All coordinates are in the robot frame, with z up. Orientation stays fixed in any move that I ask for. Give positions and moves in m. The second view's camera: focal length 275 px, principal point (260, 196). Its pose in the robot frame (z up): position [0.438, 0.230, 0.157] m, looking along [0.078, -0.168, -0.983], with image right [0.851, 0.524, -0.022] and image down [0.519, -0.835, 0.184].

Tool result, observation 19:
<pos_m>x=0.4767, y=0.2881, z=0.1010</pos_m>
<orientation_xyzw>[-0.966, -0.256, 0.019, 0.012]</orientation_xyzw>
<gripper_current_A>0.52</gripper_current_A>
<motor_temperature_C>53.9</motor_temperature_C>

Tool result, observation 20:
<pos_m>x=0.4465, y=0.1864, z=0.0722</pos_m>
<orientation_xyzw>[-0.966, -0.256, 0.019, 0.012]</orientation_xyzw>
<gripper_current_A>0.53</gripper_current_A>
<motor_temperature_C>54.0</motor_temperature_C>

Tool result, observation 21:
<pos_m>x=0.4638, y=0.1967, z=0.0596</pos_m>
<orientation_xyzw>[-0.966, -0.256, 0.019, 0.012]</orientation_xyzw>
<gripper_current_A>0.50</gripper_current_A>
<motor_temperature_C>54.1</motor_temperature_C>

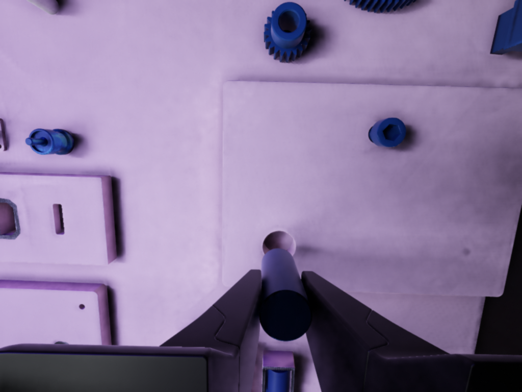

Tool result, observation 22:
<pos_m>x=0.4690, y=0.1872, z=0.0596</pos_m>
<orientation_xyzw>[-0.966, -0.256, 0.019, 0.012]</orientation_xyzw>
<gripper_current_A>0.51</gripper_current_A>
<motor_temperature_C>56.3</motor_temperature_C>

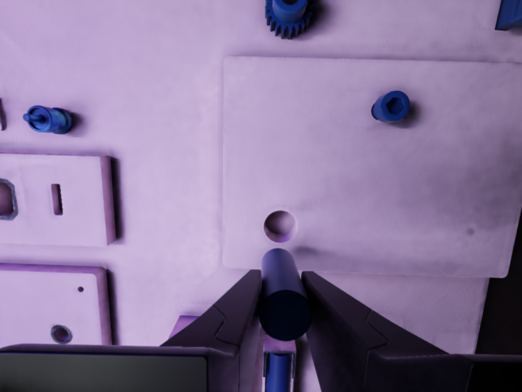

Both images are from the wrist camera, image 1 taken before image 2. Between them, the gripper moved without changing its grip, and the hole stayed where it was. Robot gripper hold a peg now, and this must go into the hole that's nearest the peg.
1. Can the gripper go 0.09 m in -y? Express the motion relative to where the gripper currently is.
x=0.0000, y=-0.0900, z=0.0000
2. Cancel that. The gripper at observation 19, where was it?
x=0.4767, y=0.2881, z=0.1010
